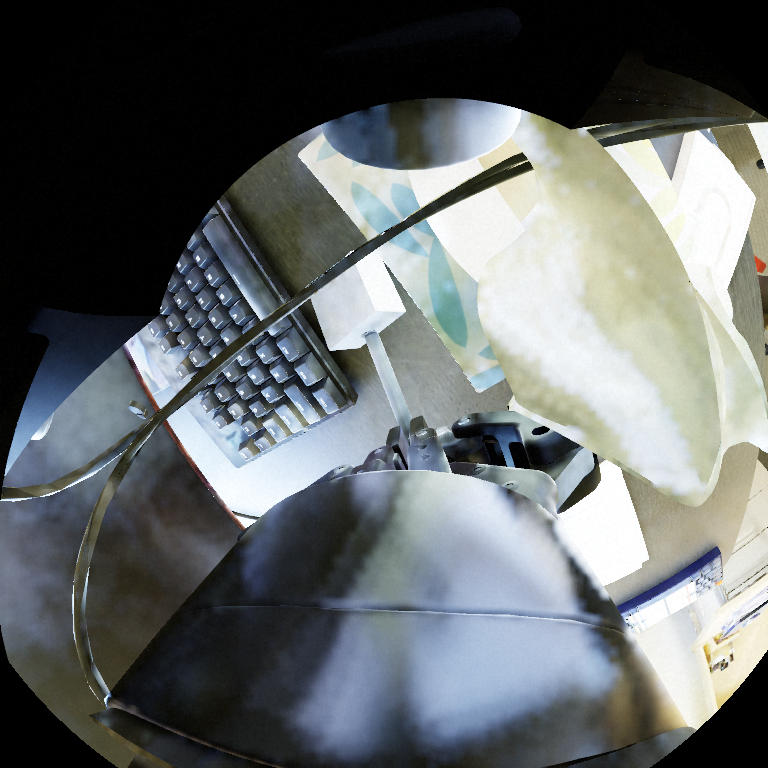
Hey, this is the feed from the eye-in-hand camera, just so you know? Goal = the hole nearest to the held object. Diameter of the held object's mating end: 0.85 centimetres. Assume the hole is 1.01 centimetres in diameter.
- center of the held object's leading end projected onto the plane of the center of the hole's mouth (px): (368, 328)
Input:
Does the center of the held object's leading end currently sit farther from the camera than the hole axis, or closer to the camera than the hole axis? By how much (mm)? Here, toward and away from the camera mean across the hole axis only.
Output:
9 mm closer
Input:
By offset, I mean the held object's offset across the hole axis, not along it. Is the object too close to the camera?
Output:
Yes.
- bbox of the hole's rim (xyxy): [360, 330, 375, 338]
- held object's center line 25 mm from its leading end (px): (384, 369)
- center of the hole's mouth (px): (367, 334)
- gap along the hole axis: 2 mm
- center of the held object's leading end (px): (369, 331)
